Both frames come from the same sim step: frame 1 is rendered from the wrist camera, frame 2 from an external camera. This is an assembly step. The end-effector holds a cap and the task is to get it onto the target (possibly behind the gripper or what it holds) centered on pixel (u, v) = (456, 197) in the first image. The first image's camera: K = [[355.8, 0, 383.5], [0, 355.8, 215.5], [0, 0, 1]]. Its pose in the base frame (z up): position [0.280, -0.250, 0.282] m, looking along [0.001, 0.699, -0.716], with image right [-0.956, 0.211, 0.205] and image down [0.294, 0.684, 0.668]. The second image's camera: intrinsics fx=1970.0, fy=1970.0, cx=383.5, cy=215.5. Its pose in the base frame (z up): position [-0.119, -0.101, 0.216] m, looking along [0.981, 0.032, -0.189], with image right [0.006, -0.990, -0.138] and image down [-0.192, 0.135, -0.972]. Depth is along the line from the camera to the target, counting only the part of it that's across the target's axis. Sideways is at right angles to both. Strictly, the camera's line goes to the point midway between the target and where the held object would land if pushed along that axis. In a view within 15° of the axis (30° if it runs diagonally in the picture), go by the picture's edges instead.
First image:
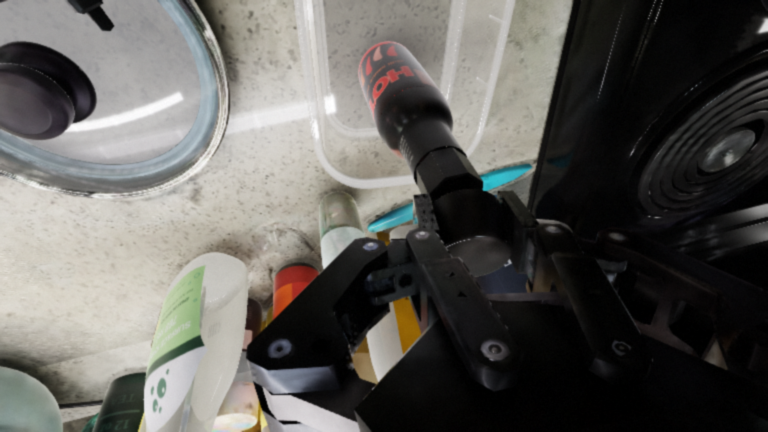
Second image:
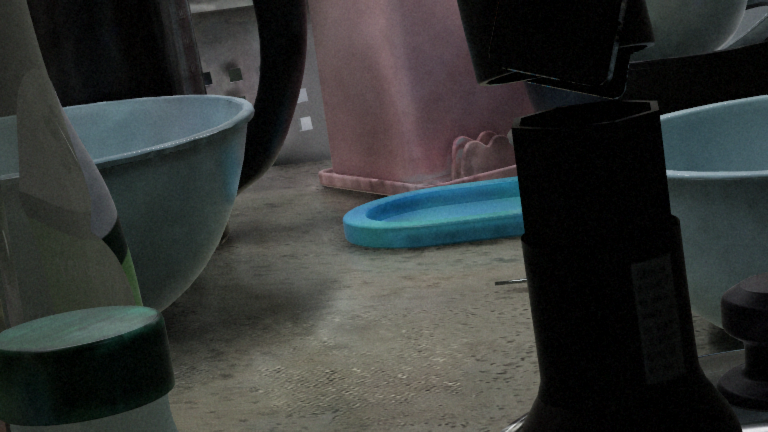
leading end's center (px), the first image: (462, 213)
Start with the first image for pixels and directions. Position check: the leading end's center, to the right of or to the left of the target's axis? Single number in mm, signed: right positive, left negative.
-1
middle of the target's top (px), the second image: (584, 114)
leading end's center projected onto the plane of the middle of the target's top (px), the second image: (572, 115)
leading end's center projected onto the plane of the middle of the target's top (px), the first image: (455, 200)
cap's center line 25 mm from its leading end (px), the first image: (471, 258)
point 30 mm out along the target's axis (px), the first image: (480, 241)
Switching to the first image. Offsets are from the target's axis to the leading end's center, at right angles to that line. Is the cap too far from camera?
Yes
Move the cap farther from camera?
No
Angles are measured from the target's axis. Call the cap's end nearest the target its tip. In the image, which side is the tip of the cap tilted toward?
Right
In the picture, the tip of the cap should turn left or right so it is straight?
left
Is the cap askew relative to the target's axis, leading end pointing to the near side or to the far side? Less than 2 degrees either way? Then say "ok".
ok
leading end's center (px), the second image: (566, 65)
